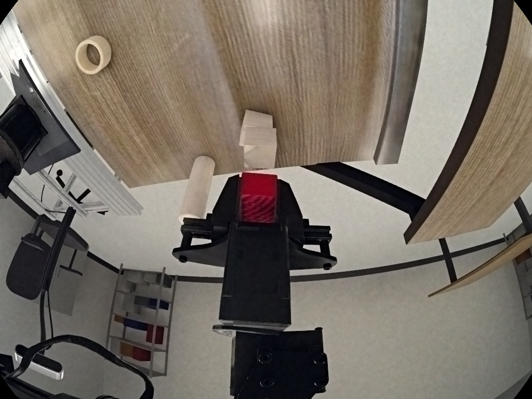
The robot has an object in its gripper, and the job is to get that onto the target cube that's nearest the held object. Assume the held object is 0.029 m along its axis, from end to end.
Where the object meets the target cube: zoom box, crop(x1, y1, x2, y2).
crop(190, 110, 330, 250)
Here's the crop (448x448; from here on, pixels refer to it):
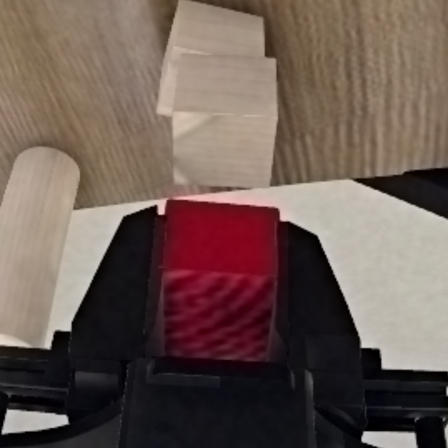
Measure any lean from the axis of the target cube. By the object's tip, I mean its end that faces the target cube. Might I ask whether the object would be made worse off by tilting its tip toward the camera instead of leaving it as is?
No
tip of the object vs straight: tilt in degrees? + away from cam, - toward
+17.7°
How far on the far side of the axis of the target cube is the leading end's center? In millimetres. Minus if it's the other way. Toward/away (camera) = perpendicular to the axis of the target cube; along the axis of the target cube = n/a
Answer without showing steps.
-0.1
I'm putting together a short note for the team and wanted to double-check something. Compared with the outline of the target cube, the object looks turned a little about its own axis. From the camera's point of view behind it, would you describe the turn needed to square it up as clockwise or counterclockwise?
Counterclockwise
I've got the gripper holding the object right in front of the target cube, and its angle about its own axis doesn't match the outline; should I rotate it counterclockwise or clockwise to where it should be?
Rotate it 2.4° counterclockwise.
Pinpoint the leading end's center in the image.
(218, 250)
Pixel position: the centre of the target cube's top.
(223, 153)
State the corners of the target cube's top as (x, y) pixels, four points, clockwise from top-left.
(171, 112), (278, 117), (269, 190), (173, 185)
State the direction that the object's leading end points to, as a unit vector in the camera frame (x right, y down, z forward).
[-0.01, -0.60, 0.80]
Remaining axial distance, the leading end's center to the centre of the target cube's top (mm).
36.8 mm
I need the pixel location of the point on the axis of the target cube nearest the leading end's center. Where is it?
(218, 250)
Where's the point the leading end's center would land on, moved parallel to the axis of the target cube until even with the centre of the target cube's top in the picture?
(223, 152)
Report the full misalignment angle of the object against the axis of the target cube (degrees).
17.7
